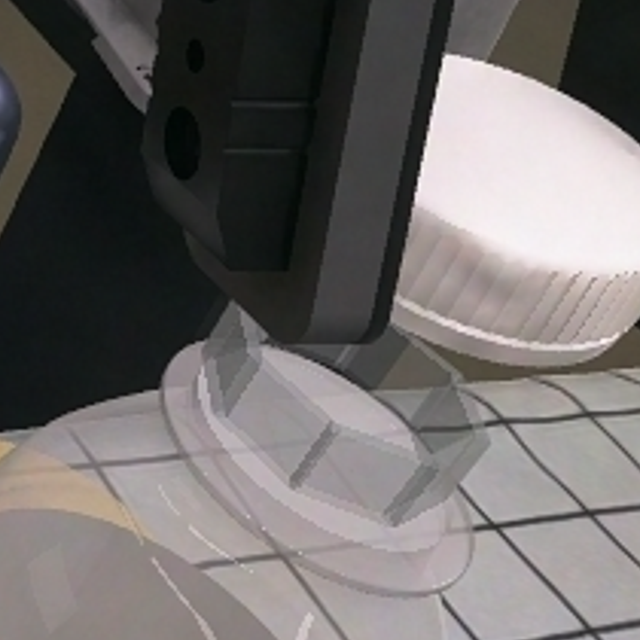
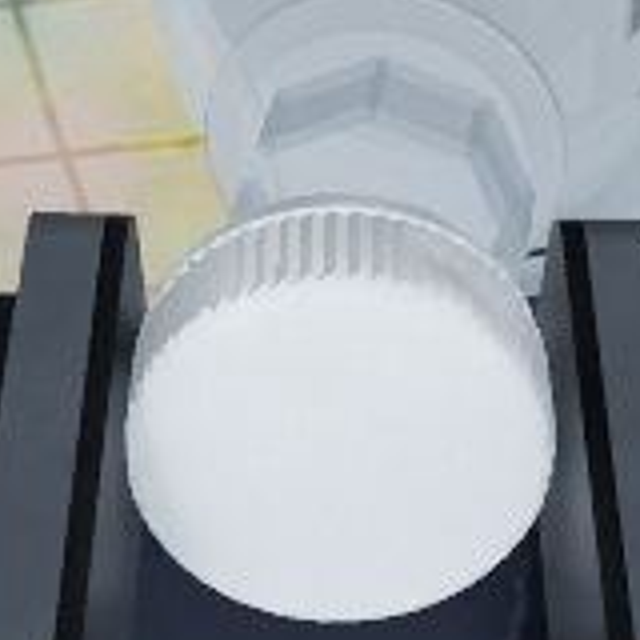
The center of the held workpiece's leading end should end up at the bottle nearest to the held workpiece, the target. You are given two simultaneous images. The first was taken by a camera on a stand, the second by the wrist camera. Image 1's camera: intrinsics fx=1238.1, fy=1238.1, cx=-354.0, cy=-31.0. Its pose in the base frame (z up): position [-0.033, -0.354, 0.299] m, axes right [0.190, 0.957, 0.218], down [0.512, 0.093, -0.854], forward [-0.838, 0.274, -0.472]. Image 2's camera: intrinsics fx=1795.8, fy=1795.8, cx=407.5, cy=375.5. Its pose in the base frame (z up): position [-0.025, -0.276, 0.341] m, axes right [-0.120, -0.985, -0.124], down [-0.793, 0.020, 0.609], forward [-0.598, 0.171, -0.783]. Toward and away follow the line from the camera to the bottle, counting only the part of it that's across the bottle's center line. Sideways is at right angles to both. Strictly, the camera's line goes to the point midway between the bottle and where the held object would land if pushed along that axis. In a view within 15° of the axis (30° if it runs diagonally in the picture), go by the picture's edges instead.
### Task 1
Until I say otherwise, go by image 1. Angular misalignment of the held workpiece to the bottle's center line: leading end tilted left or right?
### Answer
Right

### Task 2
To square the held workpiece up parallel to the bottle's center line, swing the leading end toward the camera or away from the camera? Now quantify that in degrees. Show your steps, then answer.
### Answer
If it were straight, the held workpiece would be seen about 65° from end-on
It's seen about 56° from end-on
Its back end leans 65 - 56 = 9° toward the camera, so its leading end points away from the camera
=> Toward, 9°
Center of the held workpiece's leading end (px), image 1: (439, 241)
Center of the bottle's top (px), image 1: (357, 366)
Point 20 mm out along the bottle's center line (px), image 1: (465, 211)
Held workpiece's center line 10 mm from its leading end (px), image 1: (487, 161)
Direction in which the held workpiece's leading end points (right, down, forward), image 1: [-0.07, 0.83, 0.55]
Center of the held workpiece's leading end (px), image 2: (340, 367)
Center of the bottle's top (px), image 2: (374, 240)
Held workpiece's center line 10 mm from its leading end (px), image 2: (340, 449)
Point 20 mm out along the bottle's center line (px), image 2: (335, 395)
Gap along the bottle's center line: 15.9 mm
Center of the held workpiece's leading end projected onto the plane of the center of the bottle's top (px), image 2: (371, 247)
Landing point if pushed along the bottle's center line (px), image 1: (356, 361)

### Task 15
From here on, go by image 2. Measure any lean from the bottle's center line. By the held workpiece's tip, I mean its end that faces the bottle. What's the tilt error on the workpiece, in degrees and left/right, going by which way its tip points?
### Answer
8° left

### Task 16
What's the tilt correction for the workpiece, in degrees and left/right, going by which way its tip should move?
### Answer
8° right
